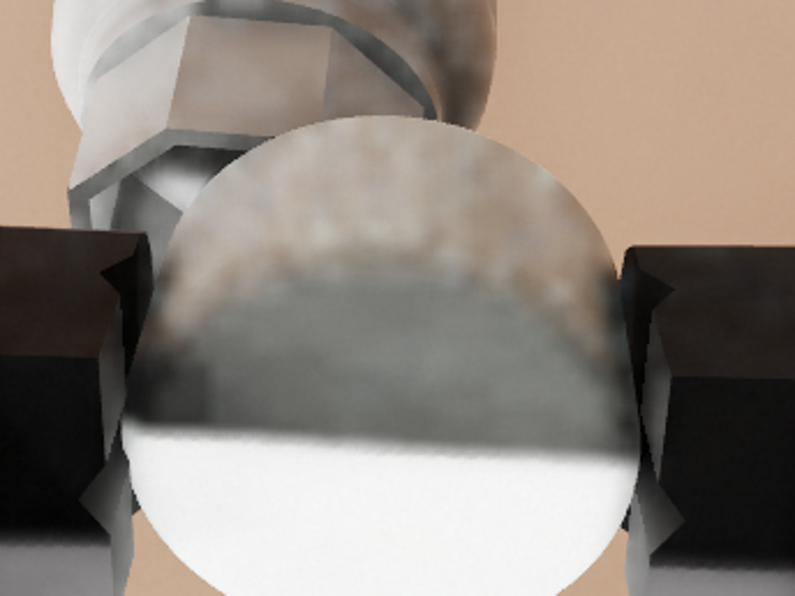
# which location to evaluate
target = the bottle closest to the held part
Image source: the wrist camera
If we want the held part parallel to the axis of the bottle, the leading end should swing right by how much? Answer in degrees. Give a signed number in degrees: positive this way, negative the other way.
-1
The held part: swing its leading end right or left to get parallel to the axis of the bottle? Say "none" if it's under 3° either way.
none
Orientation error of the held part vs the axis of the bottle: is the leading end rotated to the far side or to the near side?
Far side
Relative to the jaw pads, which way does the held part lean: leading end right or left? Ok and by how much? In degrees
2° right
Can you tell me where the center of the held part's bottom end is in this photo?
[388, 314]
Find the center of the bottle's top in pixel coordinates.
[241, 254]
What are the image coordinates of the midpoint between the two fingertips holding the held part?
[383, 325]
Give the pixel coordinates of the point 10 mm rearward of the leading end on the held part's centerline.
[380, 416]
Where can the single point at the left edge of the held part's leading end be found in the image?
[159, 286]
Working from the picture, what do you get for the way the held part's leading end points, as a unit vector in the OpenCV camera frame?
[0.08, -0.50, 0.86]
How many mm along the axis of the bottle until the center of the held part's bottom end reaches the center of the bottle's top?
4.1 mm
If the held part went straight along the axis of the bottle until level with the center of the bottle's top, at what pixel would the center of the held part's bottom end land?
[391, 265]
